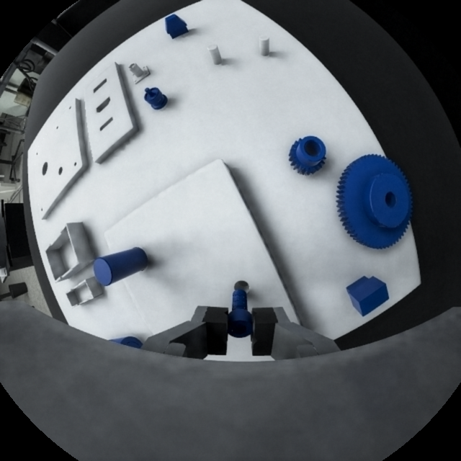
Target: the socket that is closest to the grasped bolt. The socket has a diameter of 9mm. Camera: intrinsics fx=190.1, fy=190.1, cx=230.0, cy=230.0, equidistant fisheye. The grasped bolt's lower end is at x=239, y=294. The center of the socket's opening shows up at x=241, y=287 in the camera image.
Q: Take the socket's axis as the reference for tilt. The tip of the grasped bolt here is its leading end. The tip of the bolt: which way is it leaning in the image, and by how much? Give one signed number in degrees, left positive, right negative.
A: 10°

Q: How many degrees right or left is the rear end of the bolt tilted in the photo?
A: 10° right.

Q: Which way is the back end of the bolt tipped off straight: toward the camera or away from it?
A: The back end is tipped away from the camera.

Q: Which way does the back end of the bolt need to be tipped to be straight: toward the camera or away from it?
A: The back end needs to be tipped toward the camera.

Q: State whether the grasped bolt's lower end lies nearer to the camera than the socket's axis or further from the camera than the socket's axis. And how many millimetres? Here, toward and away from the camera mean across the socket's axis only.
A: 2.5 mm further

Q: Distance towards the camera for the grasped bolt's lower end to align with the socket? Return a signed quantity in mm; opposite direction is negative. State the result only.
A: 2.5

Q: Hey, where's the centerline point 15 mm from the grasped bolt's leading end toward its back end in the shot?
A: x=239, y=311

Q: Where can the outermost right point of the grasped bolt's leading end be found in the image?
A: x=246, y=295

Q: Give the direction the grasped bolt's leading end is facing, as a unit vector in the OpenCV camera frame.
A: [0.04, -0.29, 0.96]

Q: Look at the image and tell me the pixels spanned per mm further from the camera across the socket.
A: 1.5

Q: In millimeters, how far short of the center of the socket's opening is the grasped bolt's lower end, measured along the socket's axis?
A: 4.6 mm
